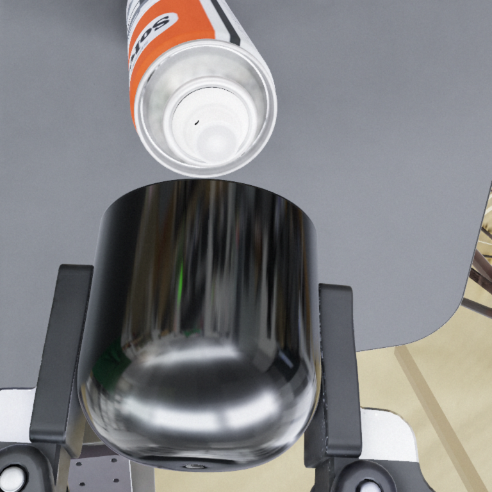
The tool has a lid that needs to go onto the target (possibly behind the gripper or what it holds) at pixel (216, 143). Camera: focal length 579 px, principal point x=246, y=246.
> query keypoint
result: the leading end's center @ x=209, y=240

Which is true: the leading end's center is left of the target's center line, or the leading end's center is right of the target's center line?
left
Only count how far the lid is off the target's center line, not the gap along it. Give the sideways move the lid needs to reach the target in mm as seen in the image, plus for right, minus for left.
+9.0 mm
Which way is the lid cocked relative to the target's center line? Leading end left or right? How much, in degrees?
right, 16°
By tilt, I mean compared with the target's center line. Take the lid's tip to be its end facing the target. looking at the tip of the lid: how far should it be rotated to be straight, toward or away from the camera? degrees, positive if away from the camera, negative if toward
+24°
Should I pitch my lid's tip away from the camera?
Yes.
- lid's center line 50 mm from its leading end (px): x=195, y=453
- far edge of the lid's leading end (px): x=235, y=285
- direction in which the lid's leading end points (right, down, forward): [0.03, -0.87, 0.48]
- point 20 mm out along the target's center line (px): x=226, y=173
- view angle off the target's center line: 26°
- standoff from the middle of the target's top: 49.9 mm
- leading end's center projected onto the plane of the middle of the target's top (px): x=189, y=152
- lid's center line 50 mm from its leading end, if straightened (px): x=245, y=398
